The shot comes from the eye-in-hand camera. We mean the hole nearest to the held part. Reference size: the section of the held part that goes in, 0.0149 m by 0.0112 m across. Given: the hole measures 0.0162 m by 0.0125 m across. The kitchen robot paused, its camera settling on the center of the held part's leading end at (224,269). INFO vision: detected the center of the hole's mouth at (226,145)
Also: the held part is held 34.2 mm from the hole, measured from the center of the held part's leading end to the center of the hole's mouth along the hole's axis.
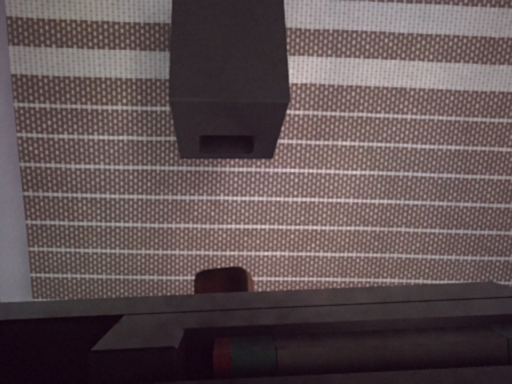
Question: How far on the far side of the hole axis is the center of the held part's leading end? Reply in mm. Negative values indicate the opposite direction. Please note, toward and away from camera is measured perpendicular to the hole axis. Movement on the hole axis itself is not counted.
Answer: 8.3
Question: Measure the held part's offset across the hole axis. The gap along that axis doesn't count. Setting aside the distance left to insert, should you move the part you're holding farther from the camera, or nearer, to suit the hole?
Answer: Nearer
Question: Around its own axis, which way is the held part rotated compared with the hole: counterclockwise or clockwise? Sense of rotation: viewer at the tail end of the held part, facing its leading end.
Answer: counterclockwise
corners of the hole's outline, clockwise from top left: (197,135), (256,135), (252,154), (198,153)
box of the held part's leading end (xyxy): [194, 264, 252, 274]
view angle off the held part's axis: 80°
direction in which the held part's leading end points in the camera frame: [-0.05, -0.94, 0.34]
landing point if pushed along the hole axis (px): (223,156)
